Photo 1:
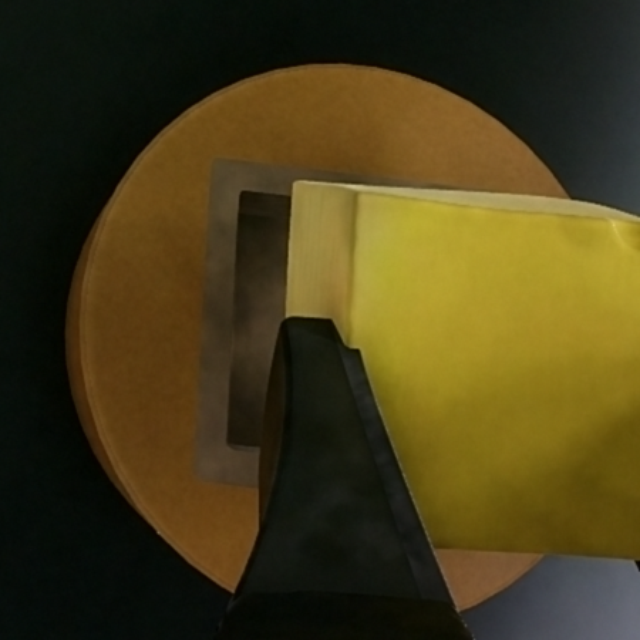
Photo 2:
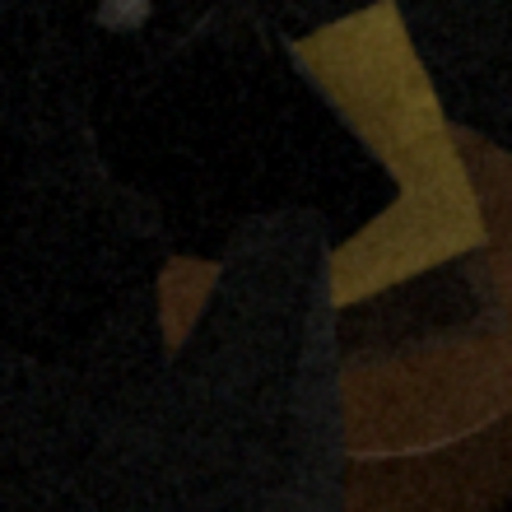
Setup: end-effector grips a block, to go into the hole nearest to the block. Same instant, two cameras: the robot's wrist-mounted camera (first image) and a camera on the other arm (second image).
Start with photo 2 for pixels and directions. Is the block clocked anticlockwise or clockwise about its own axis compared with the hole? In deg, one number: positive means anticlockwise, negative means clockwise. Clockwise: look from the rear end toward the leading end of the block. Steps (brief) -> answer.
Across its leading end, its midline runs from (288, 251) to (457, 176)
Matched to the hole, that would run from (287, 249) to (458, 178)
So it's rolled about 2° anticlockwise
So: 2

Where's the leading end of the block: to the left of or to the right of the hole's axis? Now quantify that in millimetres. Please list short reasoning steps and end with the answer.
Leading end at (373, 213), hole at (366, 261)
Gap along the axis ≈ 17.5 mm
Pushed straight in, it lands at (372, 270)
Its miss has a component of 6.3 px to the right
Scale that way ≈ 5.12 px/mm
Offset = 6.3 / 5.12 = 1.2 mm
So: right, 1.2 mm

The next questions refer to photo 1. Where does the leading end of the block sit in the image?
(414, 319)

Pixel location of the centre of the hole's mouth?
(355, 327)

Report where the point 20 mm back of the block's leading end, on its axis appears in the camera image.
(465, 352)

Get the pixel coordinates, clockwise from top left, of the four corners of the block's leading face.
(291, 180), (550, 194), (538, 459), (278, 443)

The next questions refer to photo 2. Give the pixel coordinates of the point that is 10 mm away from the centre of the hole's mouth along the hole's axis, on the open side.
(366, 230)

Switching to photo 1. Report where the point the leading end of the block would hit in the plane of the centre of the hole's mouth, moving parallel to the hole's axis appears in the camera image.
(369, 324)

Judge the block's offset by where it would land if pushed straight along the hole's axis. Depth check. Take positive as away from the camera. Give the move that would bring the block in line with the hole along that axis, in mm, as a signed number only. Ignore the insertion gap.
-2.3
